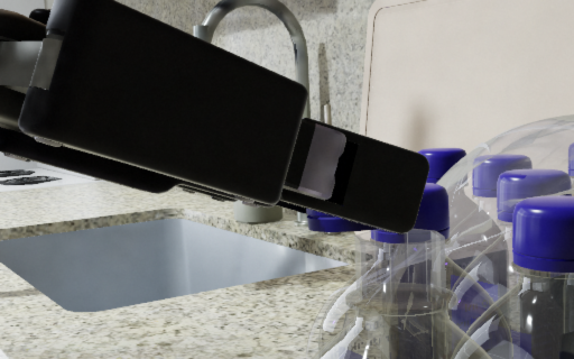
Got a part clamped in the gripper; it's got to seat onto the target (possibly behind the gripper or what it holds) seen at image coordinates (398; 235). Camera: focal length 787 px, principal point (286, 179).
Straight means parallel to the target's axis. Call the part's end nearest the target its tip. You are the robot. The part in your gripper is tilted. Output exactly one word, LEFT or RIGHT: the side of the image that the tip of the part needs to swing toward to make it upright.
LEFT

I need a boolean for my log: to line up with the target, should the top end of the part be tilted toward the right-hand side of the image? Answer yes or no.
yes

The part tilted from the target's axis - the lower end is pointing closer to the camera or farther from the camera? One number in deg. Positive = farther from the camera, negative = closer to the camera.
-3

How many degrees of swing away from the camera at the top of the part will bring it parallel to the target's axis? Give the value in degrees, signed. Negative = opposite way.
-3
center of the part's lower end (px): (361, 224)
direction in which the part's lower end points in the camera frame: [0.09, 0.99, 0.05]
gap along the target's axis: 3 mm
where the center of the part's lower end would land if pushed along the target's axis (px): (362, 236)
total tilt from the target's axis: 4°
